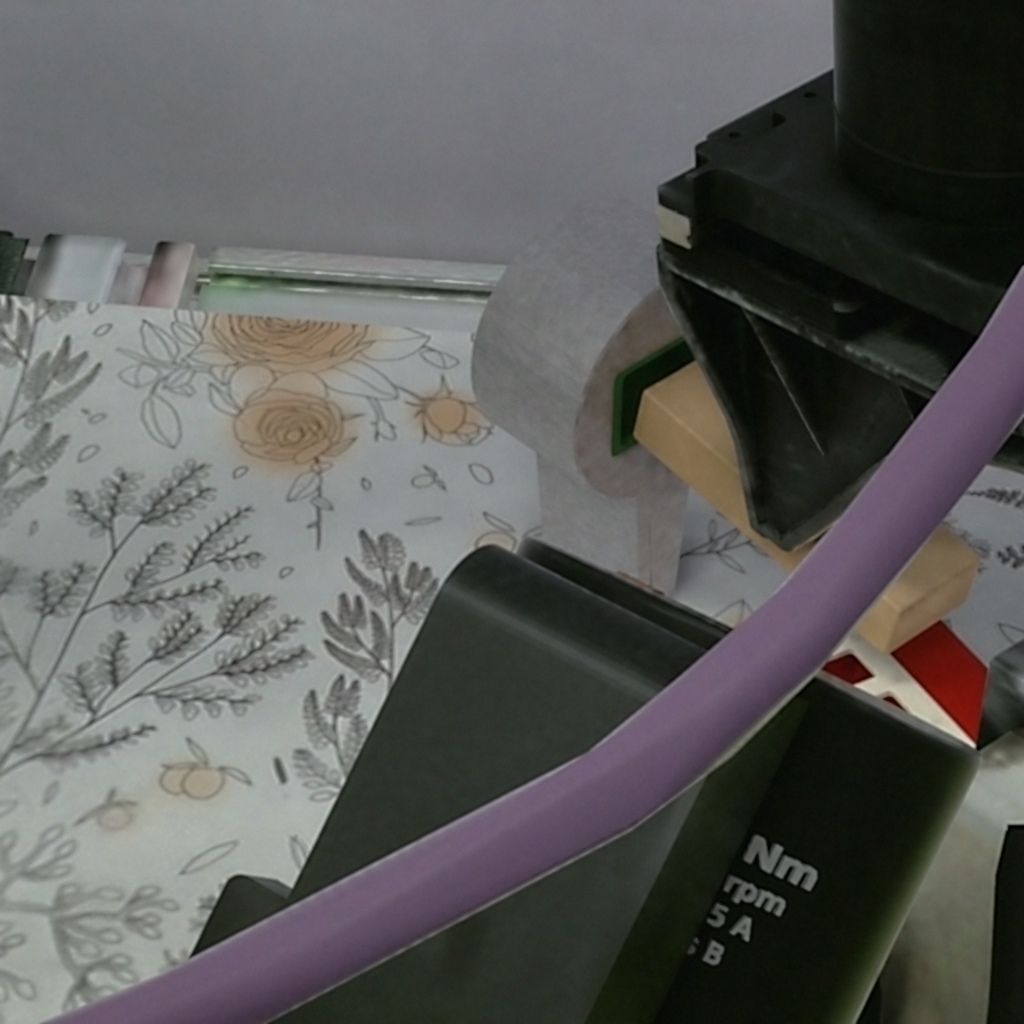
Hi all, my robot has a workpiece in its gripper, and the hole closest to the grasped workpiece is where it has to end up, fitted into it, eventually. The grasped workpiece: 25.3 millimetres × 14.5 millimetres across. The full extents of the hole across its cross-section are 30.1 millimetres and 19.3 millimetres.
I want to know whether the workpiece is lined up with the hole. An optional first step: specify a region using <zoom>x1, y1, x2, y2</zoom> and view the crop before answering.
<zoom>474, 170, 1024, 720</zoom>
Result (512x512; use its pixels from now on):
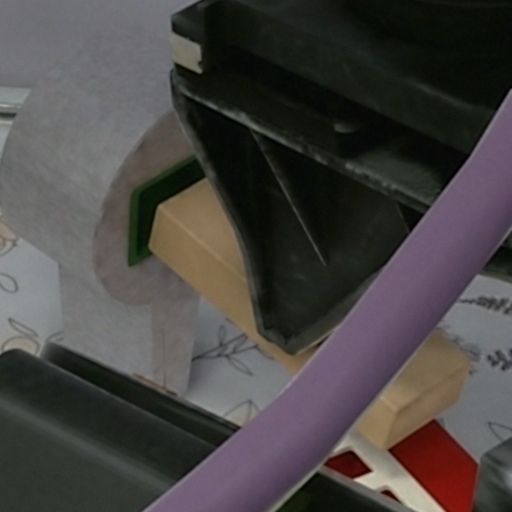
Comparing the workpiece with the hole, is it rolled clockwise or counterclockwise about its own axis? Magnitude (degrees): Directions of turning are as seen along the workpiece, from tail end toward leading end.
Clockwise, 1°
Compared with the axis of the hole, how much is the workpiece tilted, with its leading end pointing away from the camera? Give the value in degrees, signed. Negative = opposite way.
-6
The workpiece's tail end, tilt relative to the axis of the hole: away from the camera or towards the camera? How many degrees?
Away, 6°
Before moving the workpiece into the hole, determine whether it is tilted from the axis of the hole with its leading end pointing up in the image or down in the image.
Up
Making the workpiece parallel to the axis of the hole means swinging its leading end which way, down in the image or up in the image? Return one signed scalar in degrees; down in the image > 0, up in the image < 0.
7
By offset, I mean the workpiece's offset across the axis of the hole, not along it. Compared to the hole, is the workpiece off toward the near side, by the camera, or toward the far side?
Toward the near side, 0.7 mm.
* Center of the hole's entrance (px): (183, 197)
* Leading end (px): (190, 203)
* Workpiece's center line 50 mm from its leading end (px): (346, 337)
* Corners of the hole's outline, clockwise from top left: (138, 192), (231, 137), (227, 203), (135, 258)
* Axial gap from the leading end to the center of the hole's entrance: 2.8 mm
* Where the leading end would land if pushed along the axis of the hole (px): (181, 198)
